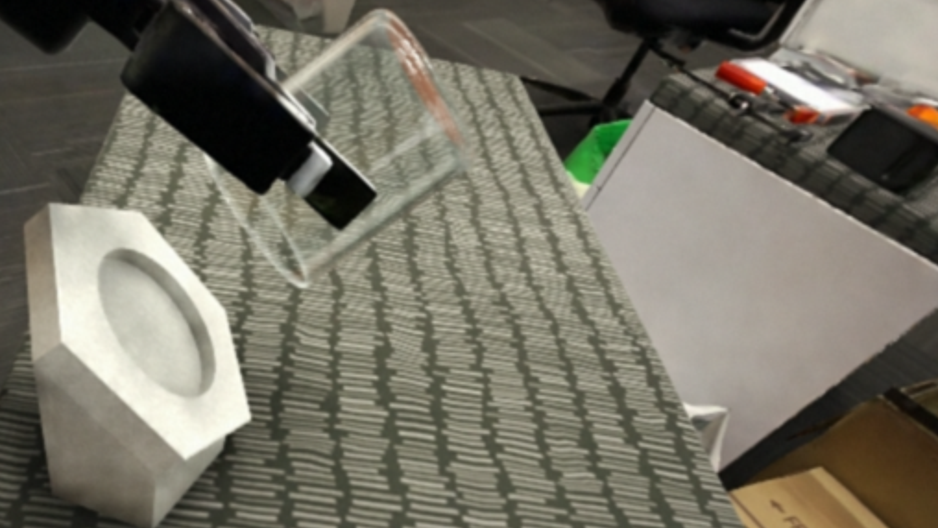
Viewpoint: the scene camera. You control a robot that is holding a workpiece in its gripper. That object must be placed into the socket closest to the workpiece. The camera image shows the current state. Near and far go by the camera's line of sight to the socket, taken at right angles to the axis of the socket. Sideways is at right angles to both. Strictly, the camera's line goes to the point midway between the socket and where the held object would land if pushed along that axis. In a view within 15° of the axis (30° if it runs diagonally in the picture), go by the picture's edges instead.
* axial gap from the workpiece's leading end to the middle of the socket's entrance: 67.5 mm
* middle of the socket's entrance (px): [161, 321]

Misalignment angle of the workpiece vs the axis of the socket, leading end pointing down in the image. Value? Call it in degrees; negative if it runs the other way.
3
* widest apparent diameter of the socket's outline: 171 px
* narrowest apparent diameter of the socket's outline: 84 px

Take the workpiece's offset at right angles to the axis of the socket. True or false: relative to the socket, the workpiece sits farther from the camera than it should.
True
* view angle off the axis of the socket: 60°
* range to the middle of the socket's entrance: 32.2 cm
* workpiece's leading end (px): [256, 216]
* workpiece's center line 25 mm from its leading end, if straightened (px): [300, 186]
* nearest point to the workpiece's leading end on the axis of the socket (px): [269, 251]

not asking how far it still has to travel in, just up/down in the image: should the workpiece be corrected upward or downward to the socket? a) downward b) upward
a
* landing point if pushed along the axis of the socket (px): [151, 288]
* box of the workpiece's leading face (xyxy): [201, 143, 305, 288]

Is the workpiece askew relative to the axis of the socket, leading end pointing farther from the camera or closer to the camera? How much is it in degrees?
7° closer
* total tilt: 8°
